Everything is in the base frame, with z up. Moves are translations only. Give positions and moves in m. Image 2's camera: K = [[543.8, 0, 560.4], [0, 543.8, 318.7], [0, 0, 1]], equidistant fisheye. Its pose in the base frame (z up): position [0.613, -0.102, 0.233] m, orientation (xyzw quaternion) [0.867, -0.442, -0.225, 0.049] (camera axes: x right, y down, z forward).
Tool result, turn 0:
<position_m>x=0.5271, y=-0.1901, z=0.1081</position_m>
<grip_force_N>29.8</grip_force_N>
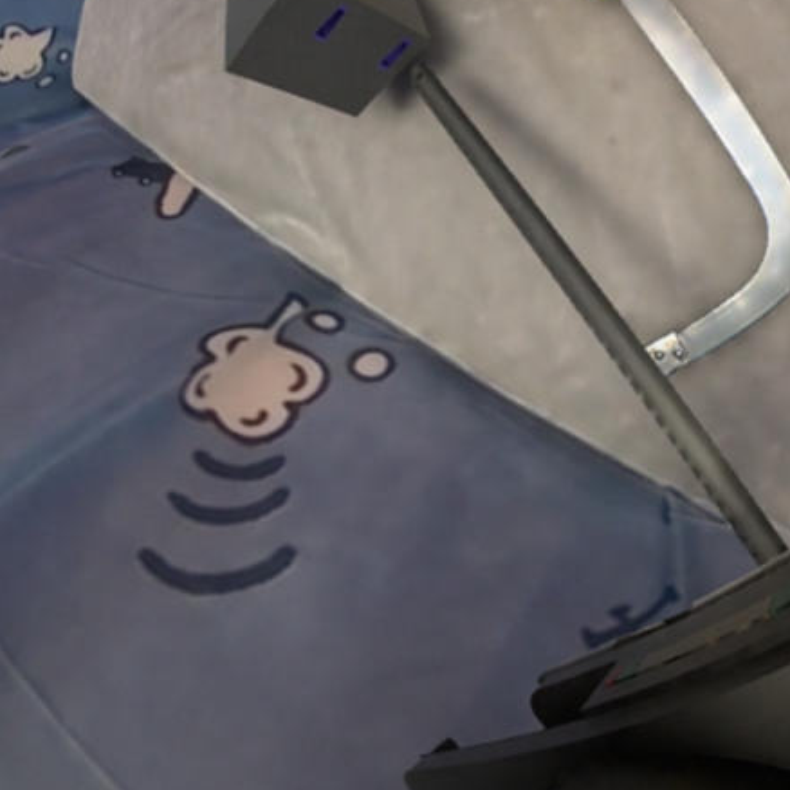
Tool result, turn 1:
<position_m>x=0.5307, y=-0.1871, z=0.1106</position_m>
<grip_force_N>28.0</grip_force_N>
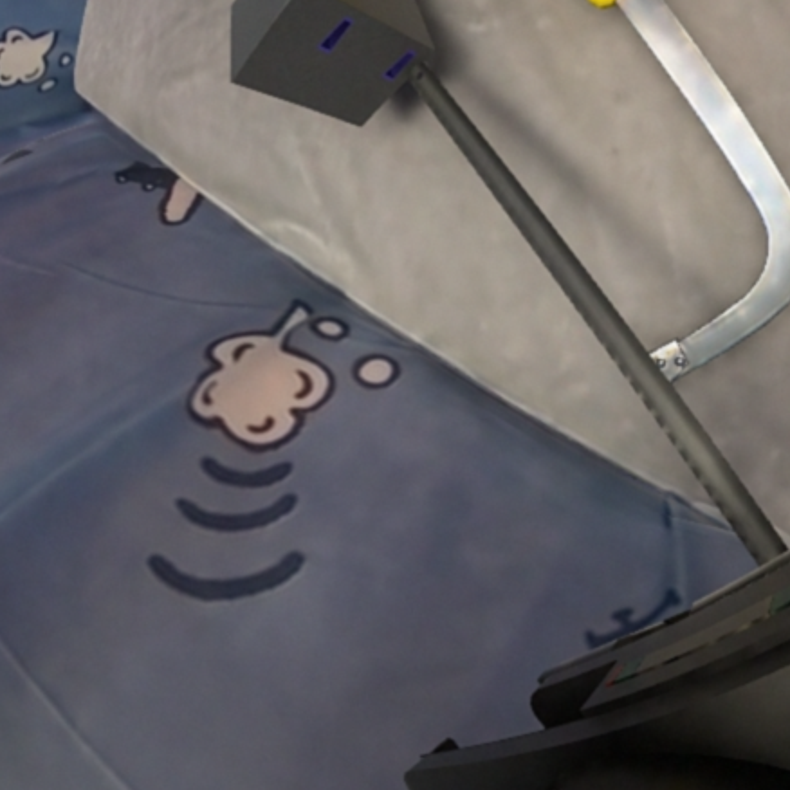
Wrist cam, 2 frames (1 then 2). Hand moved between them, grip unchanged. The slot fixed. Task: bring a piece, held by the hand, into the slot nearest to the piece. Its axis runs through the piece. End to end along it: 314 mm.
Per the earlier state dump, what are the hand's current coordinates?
x=0.5307, y=-0.1871, z=0.1106

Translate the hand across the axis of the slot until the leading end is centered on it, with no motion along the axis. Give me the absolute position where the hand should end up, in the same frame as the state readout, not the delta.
x=0.5294, y=-0.1843, z=0.1158

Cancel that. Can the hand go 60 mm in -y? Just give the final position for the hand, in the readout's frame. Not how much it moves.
x=0.5307, y=-0.2471, z=0.1106
